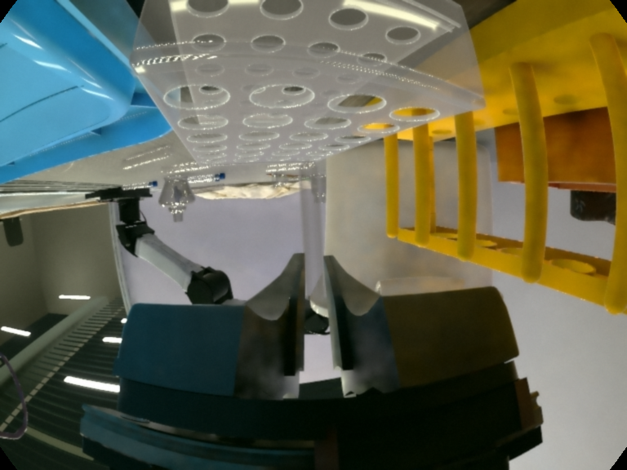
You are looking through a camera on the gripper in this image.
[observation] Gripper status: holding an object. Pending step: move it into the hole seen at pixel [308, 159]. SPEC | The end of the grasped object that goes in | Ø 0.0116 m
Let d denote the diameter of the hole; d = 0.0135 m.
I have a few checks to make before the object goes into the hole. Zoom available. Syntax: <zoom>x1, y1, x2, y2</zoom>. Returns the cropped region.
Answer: <zoom>280, 130, 380, 230</zoom>
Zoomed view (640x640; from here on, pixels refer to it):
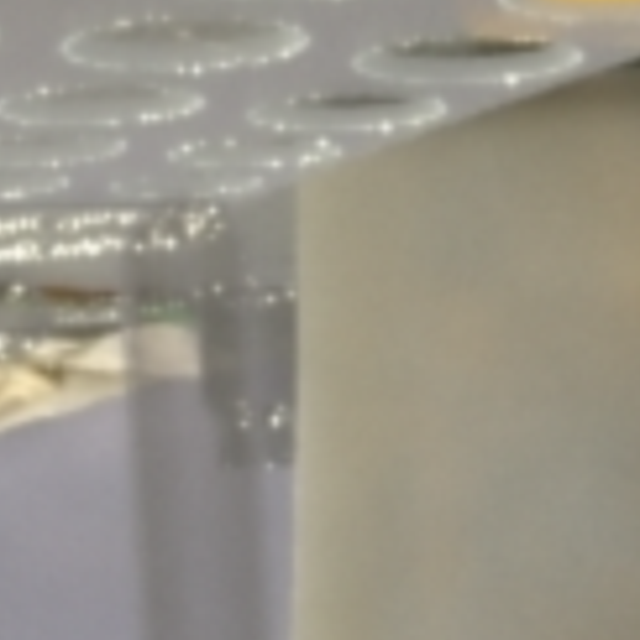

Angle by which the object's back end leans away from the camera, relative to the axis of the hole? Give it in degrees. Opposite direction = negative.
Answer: -6

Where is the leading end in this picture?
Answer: (181, 196)

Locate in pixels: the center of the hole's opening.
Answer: (185, 186)

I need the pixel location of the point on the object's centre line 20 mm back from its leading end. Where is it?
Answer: (193, 418)

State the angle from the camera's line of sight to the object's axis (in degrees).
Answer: 76

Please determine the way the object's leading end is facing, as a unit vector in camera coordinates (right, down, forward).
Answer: [-0.05, -1.00, -0.05]

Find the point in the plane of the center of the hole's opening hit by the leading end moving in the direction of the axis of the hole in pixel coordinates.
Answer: (180, 172)
